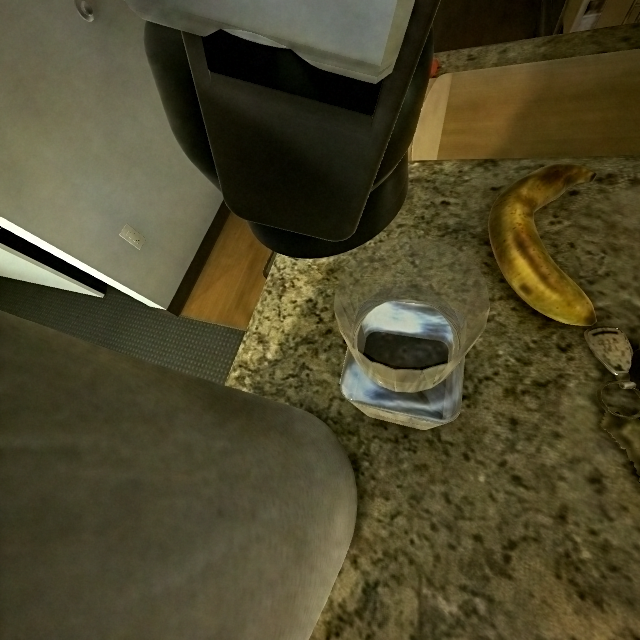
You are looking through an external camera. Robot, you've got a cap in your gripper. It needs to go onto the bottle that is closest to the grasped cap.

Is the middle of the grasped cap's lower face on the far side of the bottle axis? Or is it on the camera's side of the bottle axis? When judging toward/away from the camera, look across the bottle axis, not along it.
far side
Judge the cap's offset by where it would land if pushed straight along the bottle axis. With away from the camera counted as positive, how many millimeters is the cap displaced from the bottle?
28.9 mm
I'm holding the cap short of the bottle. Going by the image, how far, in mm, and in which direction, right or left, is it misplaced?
18.6 mm, left
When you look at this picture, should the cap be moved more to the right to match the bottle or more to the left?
right
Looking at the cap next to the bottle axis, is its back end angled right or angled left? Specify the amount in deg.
1 degree right
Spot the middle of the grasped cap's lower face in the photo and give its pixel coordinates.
(322, 190)
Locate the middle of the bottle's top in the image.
(405, 295)
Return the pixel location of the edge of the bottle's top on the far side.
(393, 238)
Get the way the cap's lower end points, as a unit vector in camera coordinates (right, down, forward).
[0.23, 0.38, 0.90]
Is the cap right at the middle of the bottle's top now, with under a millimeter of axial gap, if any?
no
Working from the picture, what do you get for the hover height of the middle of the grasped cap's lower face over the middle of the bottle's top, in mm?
18.7
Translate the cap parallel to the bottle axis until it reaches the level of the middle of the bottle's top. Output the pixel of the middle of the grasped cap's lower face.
(335, 233)
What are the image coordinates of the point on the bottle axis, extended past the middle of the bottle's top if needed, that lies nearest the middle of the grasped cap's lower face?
(408, 258)
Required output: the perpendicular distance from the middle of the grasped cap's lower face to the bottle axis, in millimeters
34.3
